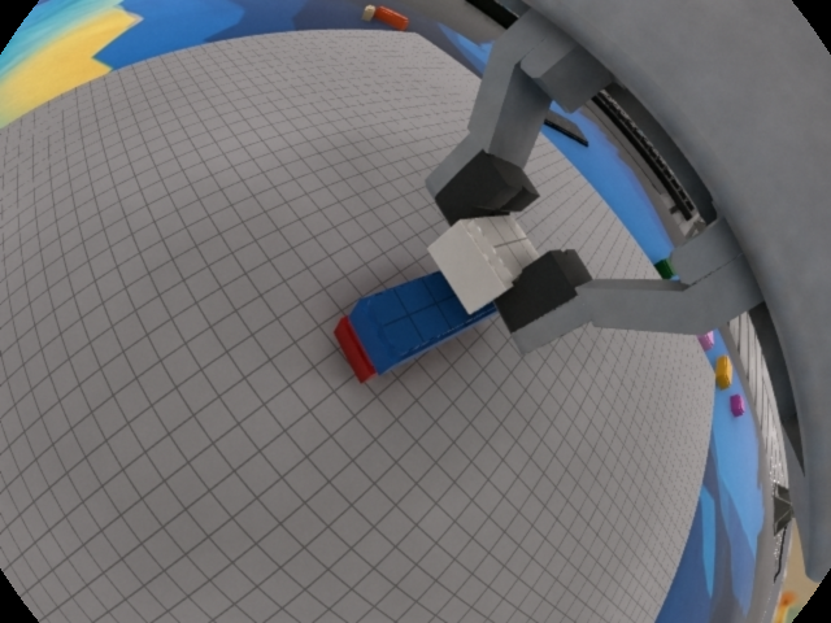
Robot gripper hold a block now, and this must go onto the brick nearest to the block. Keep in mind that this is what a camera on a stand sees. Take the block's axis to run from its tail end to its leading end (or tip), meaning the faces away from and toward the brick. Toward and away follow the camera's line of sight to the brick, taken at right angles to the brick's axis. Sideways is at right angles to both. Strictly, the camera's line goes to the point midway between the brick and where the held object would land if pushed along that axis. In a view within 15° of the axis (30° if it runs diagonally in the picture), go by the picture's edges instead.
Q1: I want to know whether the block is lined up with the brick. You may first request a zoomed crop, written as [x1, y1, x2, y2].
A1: [330, 150, 620, 440]
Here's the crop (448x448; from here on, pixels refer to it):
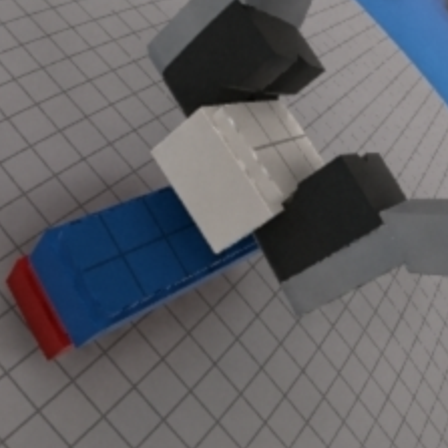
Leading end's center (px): (223, 185)
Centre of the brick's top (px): (202, 219)
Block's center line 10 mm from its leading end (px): (275, 147)
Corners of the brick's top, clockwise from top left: (56, 227), (267, 152), (307, 215), (106, 318)
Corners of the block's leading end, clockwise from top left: (149, 151), (229, 134), (281, 213), (215, 254)
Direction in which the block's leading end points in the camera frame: [-0.62, 0.46, 0.64]
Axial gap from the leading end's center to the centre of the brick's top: 7.4 mm
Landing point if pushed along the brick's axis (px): (198, 209)
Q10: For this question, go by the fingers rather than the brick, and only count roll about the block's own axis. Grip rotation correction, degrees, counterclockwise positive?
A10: -8°
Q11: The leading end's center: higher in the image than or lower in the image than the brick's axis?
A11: Higher
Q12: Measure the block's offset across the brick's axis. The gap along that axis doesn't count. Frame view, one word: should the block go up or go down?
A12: down
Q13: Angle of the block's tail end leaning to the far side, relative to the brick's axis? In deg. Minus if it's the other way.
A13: 16
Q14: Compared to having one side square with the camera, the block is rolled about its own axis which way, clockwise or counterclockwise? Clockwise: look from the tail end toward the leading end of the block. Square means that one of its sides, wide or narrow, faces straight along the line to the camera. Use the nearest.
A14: Clockwise
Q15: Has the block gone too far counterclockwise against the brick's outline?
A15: Yes
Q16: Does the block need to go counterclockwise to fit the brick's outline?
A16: No
